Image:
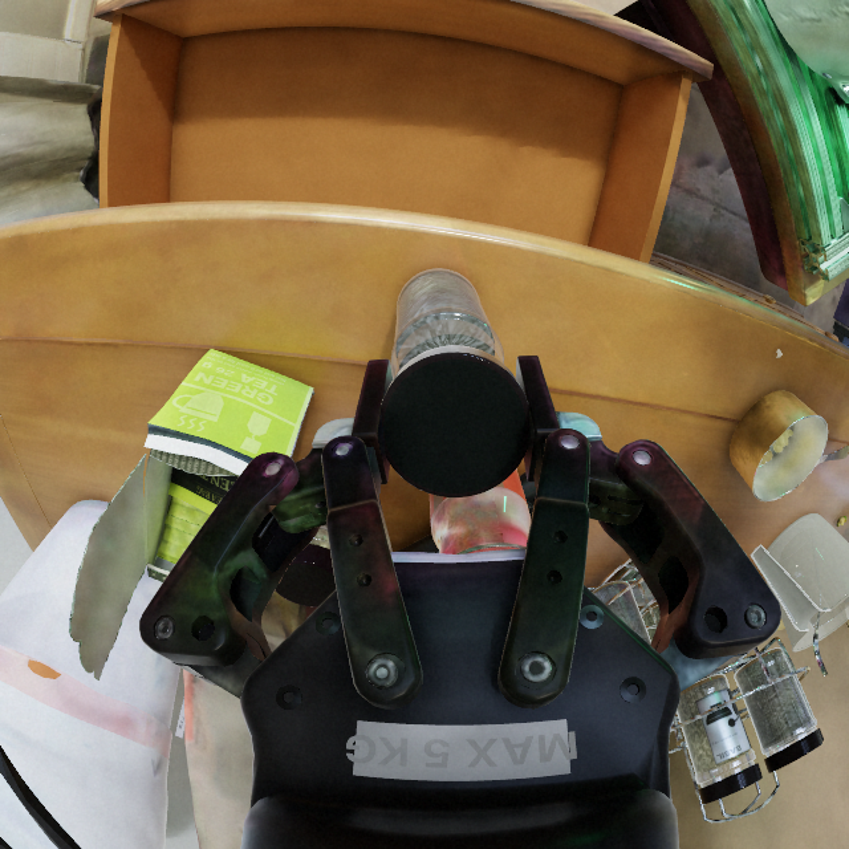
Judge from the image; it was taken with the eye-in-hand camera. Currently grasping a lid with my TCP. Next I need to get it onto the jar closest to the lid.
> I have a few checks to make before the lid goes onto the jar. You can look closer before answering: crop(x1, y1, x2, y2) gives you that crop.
crop(330, 220, 610, 500)
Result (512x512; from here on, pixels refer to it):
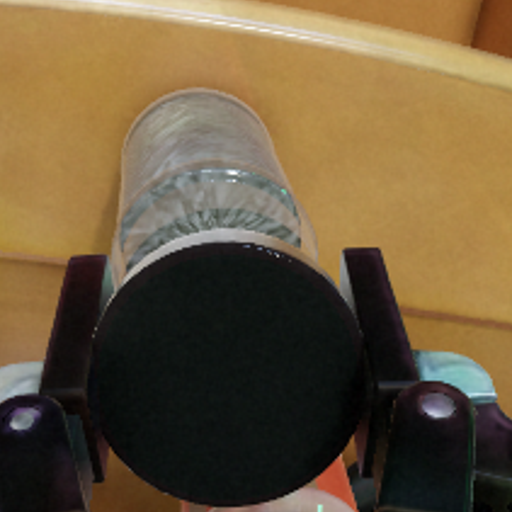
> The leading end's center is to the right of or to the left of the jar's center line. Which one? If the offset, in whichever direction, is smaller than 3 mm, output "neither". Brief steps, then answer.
Leading end at (228, 358), jar at (216, 270)
Gap along the axis ≈ 33.9 mm
Pushed straight on, it lands at (213, 270)
Its miss has a component of 2.3 px to the left
Scale that way ≈ 4.8 px/mm
Offset = 2.3 / 4.8 = 0.5 mm
=> neither
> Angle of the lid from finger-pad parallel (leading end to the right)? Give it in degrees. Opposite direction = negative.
0
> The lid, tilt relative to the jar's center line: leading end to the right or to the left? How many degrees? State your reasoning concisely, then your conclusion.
Leading end at (228, 358)
10 mm back along its center line: (228, 378)
If it were straight, that would be at (233, 392)
The difference has a component of 3.0 px to the left
At about 6.25 px/mm, that's 3.0 / 6.25 = 0.5 mm
Its back end leans asin(0.5 / 10) = 3° that way, so its leading end points to the right
=> 3 degrees right
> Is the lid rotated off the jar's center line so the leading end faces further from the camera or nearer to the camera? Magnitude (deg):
16 degrees further
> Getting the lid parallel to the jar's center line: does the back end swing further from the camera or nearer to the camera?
further
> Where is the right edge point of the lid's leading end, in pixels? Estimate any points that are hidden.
(357, 340)
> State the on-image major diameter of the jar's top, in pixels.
210
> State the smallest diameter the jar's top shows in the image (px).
186
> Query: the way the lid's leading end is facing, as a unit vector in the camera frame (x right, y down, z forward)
[0.07, -0.33, 0.94]
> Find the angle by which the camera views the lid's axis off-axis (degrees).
18
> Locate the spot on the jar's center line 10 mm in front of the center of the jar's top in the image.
(219, 292)
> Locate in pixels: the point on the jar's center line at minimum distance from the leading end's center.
(230, 358)
